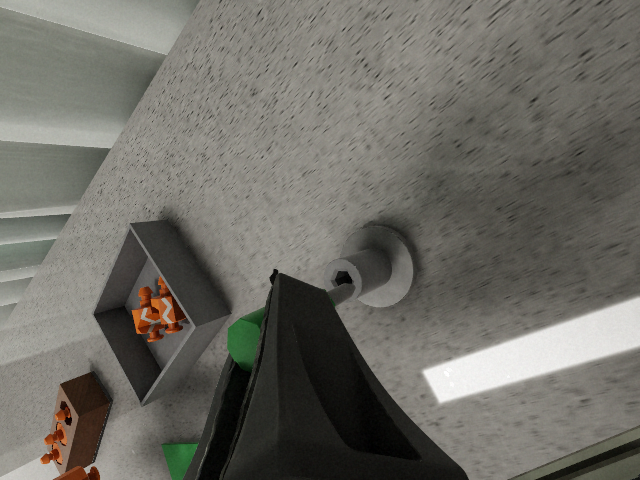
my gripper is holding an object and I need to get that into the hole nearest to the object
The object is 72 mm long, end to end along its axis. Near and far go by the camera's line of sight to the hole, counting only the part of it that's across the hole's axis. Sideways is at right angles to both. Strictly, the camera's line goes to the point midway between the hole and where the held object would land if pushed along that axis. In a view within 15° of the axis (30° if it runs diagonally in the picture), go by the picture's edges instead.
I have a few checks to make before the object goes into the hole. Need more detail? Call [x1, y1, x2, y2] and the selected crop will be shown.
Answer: [290, 220, 410, 340]
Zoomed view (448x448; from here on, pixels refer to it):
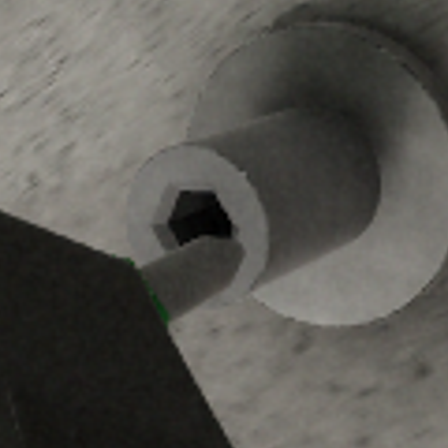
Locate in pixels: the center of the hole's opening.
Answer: (194, 227)
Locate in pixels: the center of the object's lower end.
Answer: (234, 251)
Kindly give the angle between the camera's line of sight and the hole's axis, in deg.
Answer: 34.8
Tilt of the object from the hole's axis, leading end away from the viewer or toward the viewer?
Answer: Away
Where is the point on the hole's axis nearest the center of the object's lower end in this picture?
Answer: (161, 240)
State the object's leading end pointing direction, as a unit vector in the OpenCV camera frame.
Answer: [0.50, -0.14, 0.85]
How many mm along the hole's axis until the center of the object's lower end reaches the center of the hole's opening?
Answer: 8.0 mm
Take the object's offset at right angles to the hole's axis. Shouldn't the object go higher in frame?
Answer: Yes
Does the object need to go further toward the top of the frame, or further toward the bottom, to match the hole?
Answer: Further toward the top
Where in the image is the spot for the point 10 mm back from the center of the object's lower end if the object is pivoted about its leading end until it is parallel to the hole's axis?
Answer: (190, 271)
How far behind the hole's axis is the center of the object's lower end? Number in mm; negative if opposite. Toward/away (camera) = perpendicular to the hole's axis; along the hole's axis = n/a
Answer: -9.6
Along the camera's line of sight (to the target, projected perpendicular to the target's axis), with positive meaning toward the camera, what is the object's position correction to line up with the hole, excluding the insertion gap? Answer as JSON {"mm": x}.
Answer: {"mm": -9.6}
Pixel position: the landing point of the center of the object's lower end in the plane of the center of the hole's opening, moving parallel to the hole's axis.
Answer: (266, 236)
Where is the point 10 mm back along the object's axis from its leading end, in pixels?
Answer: (197, 272)
